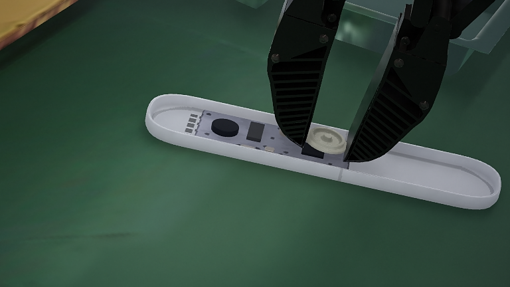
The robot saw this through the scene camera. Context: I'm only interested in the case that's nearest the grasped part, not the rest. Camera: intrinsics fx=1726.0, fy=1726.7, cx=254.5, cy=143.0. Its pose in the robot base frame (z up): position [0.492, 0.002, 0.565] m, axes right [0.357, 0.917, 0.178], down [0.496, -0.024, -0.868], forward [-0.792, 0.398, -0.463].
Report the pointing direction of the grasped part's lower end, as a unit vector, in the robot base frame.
[-0.07, -0.07, -1.00]

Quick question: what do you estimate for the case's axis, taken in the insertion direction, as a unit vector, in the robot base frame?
[0.00, 0.00, -1.00]

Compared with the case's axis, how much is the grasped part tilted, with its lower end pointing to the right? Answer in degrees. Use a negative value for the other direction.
-6

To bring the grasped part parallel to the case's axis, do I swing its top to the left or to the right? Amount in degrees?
Left, 6 degrees

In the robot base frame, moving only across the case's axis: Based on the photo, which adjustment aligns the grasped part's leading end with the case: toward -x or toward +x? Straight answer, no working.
-x

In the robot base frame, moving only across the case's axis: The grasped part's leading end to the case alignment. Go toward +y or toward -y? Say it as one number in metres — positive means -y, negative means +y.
-0.001

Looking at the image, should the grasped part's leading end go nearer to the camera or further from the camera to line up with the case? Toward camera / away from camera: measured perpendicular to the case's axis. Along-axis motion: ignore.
Further

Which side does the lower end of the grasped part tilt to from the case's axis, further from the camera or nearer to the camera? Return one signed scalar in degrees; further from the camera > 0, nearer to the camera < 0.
+1
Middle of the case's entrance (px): (324, 145)
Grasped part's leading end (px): (325, 142)
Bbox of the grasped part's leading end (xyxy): [304, 130, 346, 154]
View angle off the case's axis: 63 degrees
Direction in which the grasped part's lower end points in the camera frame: [-0.27, 0.83, 0.48]
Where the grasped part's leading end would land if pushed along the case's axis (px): (324, 147)
